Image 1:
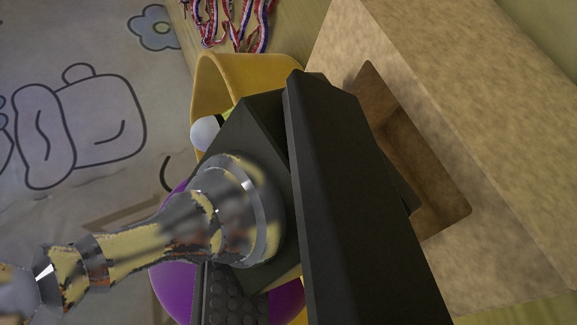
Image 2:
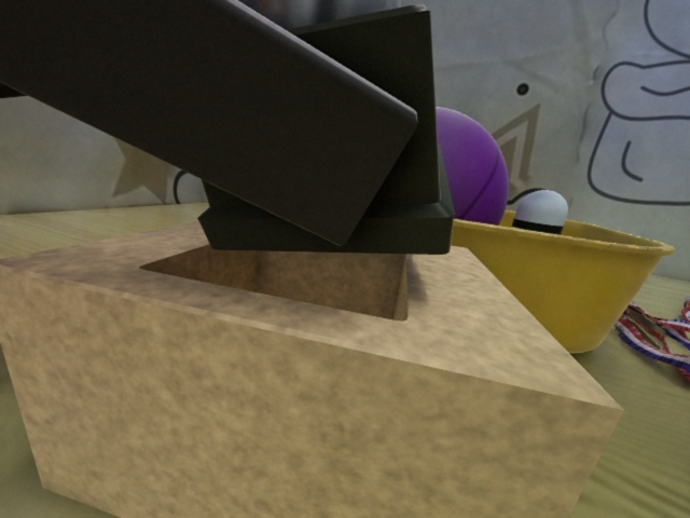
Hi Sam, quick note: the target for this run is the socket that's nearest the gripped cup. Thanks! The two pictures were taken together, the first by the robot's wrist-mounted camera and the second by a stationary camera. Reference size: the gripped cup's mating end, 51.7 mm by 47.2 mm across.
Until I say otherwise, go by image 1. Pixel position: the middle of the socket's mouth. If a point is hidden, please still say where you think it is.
(376, 169)
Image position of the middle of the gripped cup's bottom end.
(322, 176)
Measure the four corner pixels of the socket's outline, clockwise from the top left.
(367, 57), (475, 211), (383, 263), (317, 144)
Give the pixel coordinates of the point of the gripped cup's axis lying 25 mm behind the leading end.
(270, 195)
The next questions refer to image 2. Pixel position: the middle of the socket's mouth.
(305, 257)
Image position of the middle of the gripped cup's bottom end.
(341, 202)
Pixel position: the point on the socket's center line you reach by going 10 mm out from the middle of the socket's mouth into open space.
(307, 219)
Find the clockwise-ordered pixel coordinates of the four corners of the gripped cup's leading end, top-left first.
(208, 249), (287, 177), (438, 169), (451, 255)
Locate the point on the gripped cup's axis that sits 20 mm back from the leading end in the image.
(330, 121)
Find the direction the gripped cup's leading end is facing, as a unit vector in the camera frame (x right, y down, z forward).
[0.12, 0.81, 0.57]
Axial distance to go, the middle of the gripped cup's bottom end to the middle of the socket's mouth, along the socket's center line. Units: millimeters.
14.5 mm
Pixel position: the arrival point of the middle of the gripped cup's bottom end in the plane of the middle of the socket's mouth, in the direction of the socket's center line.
(336, 254)
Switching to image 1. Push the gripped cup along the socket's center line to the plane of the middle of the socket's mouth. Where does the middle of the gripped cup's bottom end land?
(356, 165)
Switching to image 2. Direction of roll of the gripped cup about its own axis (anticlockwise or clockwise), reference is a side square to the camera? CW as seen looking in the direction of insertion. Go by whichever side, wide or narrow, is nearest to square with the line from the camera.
Clockwise
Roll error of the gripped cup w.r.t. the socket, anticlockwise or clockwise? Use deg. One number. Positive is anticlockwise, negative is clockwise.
-1
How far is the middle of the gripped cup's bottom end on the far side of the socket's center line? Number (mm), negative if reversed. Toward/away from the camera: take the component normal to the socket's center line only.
6.3
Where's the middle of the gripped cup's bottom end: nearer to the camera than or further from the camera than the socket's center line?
Further
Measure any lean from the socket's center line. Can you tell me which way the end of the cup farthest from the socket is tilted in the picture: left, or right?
Left
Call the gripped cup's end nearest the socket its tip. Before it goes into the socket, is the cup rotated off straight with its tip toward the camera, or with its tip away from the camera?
It's rotated with its tip away from the camera.
